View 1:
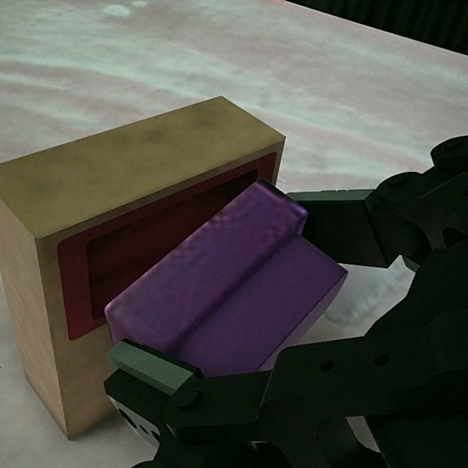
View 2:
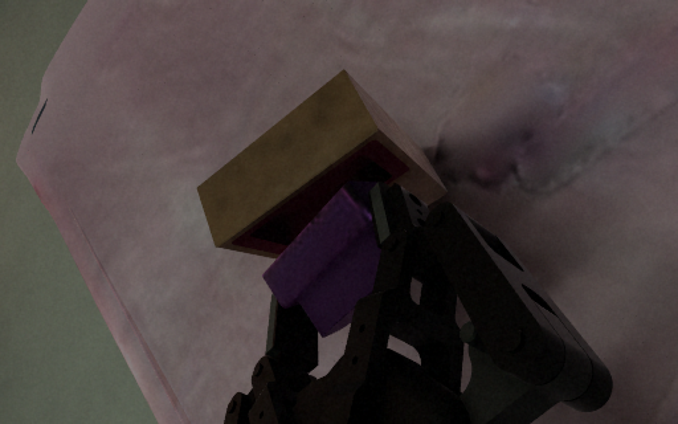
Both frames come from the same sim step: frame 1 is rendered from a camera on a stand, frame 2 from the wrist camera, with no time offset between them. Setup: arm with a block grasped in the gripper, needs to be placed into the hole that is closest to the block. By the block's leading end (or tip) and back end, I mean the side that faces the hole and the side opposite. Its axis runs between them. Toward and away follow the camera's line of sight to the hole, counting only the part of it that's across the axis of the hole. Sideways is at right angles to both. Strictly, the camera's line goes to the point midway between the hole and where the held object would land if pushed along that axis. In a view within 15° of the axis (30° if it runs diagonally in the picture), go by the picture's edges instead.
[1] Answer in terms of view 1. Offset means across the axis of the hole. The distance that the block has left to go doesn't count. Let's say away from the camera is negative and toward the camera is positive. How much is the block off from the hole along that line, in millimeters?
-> +3.6 mm

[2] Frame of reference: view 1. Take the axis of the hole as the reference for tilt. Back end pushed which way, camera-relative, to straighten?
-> Toward the camera.

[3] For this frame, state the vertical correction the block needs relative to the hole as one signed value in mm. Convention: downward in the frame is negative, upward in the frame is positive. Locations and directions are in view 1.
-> +3.0 mm

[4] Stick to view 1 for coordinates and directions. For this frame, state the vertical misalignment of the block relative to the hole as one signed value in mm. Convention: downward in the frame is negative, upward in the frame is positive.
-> -3.0 mm

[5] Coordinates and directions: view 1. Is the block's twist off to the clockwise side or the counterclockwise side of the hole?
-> counterclockwise

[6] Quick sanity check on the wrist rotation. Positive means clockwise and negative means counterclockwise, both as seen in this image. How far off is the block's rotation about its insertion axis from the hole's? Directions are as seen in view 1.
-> -11.0°

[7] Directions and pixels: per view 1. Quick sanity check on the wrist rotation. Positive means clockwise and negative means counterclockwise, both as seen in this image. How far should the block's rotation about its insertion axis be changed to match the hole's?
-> 11.0°
